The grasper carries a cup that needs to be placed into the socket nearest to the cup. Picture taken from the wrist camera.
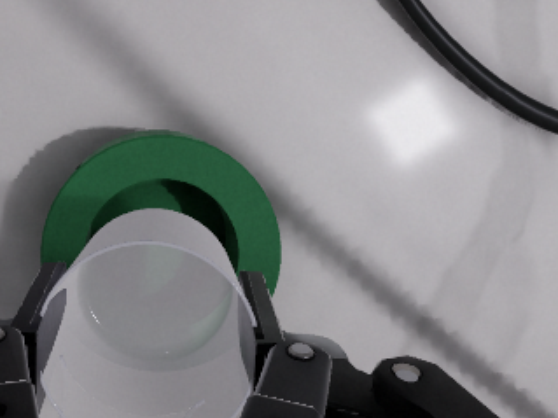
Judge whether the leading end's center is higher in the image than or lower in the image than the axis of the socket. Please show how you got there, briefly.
Leading end at (154, 283), socket at (161, 255)
Gap along the axis ≈ 13.2 mm
Pushed straight in, it lands at (153, 271)
Its miss has a component of 15.4 px down in the image
Scale that way ≈ 3.25 px/mm
Offset = 15.4 / 3.25 = 4.7 mm
=> lower

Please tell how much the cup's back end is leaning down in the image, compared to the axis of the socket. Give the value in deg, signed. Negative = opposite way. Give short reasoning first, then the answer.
Leading end at (154, 283)
30 mm back along its center line: (150, 320)
If it were straight, that would be at (159, 317)
The difference has a component of 3.7 px down in the image
At about 4.08 px/mm, that's 3.7 / 4.08 = 0.9 mm
Its back end leans asin(0.9 / 30) = 2° that way, so its leading end points up in the image
=> 2

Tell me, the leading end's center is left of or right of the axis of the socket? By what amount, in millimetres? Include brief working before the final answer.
Leading end at (154, 283), socket at (161, 255)
Gap along the axis ≈ 13.2 mm
Pushed straight in, it lands at (153, 271)
Its miss has a component of 8.4 px left
Scale that way ≈ 3.31 px/mm
Offset = 8.4 / 3.31 = 2.5 mm
=> left, 2.5 mm

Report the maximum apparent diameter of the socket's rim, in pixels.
155 px

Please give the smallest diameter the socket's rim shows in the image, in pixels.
151 px

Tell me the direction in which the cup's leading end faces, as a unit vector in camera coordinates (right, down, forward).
[0.03, -0.12, 0.99]
